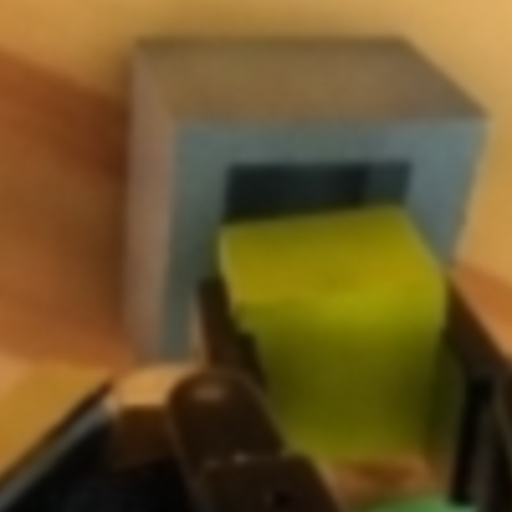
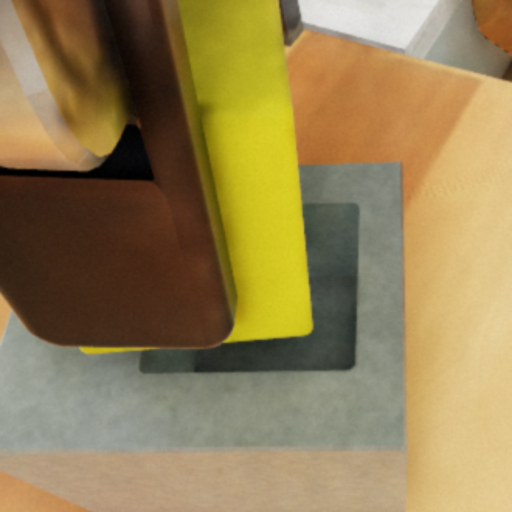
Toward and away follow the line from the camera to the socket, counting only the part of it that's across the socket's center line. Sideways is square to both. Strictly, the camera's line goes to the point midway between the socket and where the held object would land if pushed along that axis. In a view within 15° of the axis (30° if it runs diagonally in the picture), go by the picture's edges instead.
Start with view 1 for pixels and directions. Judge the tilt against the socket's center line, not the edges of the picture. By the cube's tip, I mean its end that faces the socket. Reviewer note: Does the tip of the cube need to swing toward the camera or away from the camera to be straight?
The tip needs to swing 8.4° toward the camera.

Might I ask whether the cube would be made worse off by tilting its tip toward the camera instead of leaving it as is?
No

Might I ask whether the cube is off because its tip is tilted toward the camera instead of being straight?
No

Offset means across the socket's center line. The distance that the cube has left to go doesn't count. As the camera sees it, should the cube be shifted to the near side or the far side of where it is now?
the near side

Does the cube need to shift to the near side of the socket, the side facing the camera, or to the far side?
near

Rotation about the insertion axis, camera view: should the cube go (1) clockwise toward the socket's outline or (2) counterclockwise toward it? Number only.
1

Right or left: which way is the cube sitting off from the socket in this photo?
left

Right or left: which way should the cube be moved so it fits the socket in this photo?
right

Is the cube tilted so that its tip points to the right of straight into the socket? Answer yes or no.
yes
